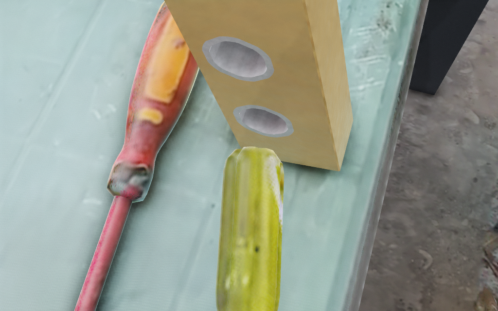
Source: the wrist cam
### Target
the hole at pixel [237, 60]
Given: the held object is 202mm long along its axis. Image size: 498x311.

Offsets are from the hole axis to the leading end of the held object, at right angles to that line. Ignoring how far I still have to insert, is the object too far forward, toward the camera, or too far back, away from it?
It's too far forward.
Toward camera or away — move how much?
12 mm away from the camera.
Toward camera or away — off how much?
12 mm toward the camera.
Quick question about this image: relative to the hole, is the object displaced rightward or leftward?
It's displaced rightward.
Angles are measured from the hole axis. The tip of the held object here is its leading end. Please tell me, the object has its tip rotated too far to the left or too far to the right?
Too far to the left.
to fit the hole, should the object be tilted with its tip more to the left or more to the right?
right
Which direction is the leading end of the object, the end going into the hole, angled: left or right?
left
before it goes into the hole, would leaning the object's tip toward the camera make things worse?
yes
